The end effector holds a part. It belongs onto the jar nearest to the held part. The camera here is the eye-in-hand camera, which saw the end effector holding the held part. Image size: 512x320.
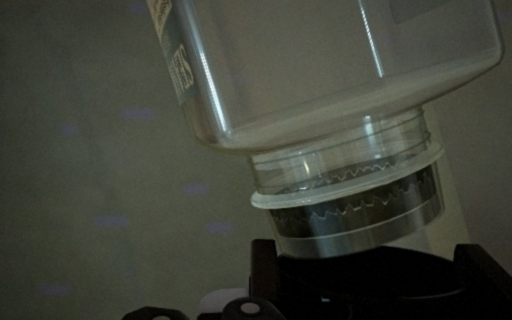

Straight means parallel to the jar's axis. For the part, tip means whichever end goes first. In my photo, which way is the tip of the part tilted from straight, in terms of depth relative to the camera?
Away from the camera
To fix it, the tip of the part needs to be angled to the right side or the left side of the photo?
It needs to be angled to the left side.
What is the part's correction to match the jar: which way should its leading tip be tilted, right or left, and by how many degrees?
Left, 18 degrees
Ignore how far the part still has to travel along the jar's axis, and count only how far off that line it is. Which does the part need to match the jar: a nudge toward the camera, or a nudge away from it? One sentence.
It needs a nudge away from the camera.
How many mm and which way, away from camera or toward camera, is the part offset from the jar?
7.1 mm toward the camera.
